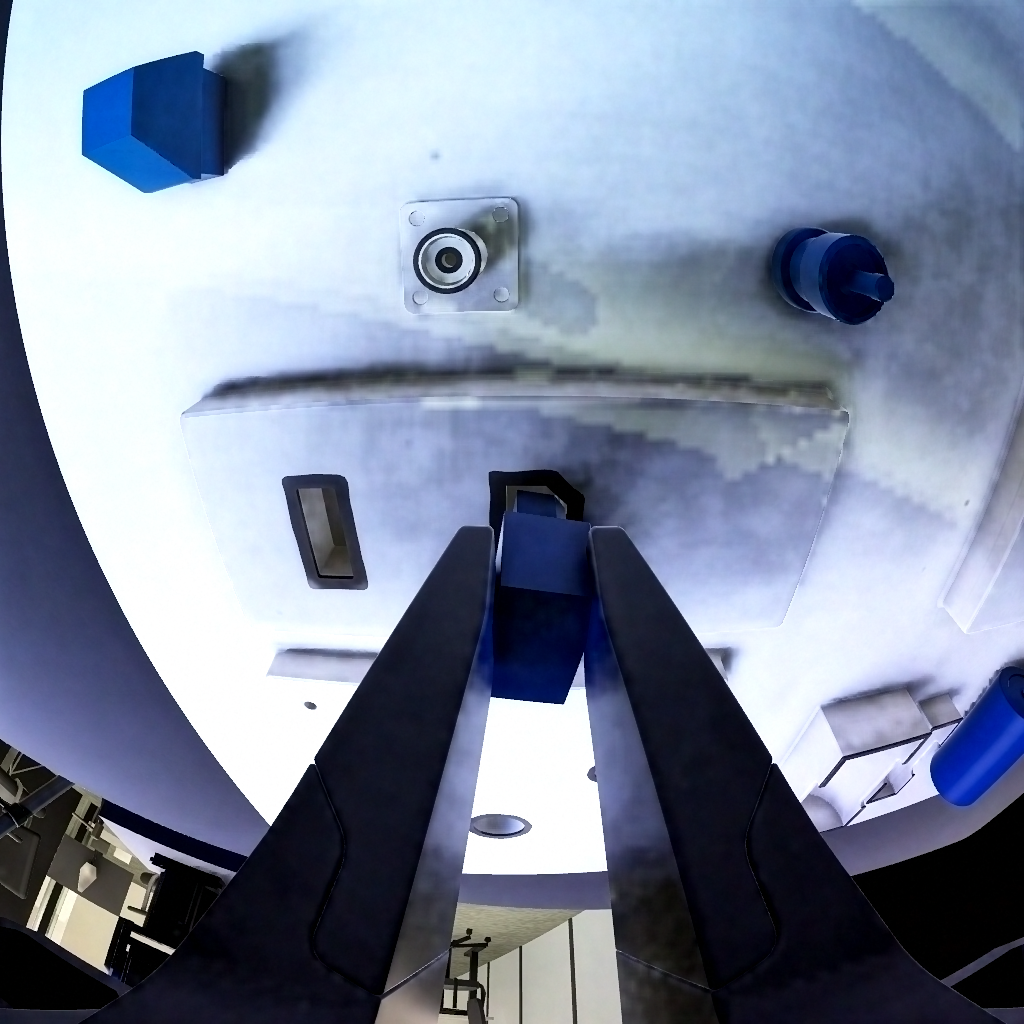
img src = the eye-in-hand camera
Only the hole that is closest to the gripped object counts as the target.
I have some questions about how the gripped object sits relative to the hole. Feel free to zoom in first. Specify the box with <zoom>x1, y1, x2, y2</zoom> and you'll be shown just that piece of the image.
<zoom>430, 440, 670, 680</zoom>
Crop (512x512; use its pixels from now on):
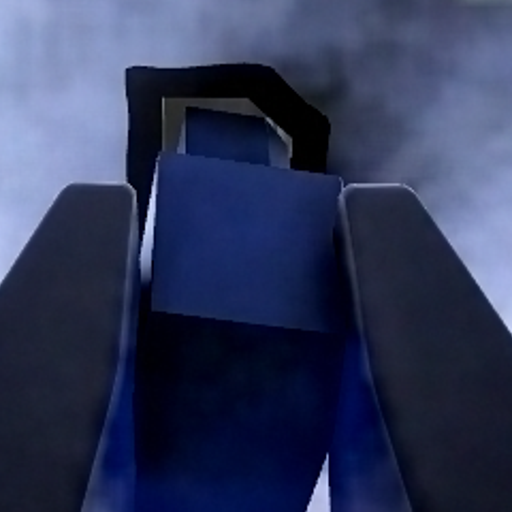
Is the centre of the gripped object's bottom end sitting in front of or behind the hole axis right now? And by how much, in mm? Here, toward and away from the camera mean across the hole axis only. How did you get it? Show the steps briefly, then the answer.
Leading end at [219, 203], hole at [226, 200]
Gap along the axis ≈ 0.7 mm
Pushed straight in, it lands at [219, 198]
Its miss has a component of 1.8 px toward the viewer
Scale that way ≈ 10.53 px/mm
Offset = 1.8 / 10.53 = 0.2 mm
=> In front, 0.2 mm
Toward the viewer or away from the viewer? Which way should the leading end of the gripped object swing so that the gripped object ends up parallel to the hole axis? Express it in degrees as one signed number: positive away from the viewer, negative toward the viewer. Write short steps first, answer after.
If it were straight, the gripped object would be seen about 34° from end-on
It's seen about 35° from end-on
Its tail end leans 35 - 34 = 1° away from the viewer, so its leading end points toward the viewer
=> +1
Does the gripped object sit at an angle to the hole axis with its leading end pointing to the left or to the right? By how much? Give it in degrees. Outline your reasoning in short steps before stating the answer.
Leading end at [219, 203]
20 mm back along its center line: [223, 384]
If it were straight, that would be at [228, 378]
The difference has a component of 6.0 px to the left
At about 15.71 px/mm, that's 6.0 / 15.71 = 0.4 mm
Its tail end leans asin(0.4 / 20) = 1° that way, so its leading end points to the right
=> Right, 1 degree
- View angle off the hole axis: 34 degrees
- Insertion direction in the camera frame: [0.00, -0.52, 0.86]
